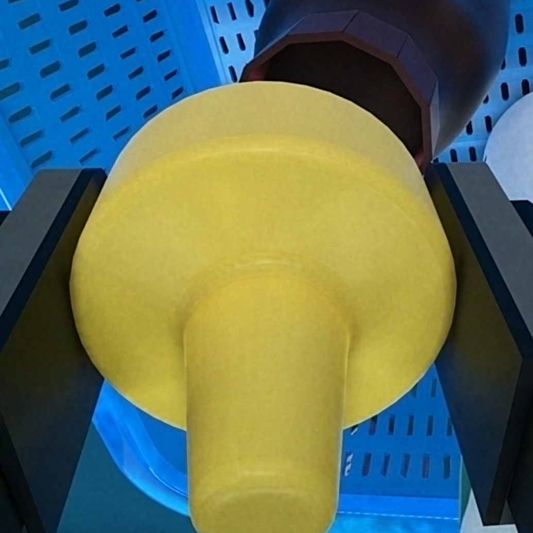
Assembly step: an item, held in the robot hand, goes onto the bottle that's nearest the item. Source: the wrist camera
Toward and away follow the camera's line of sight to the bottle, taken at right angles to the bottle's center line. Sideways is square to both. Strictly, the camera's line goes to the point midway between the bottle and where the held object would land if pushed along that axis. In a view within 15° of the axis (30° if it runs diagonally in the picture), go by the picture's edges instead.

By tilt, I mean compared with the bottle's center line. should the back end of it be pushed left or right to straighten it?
left

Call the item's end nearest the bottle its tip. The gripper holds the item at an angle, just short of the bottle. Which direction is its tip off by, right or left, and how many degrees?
Left, 15 degrees
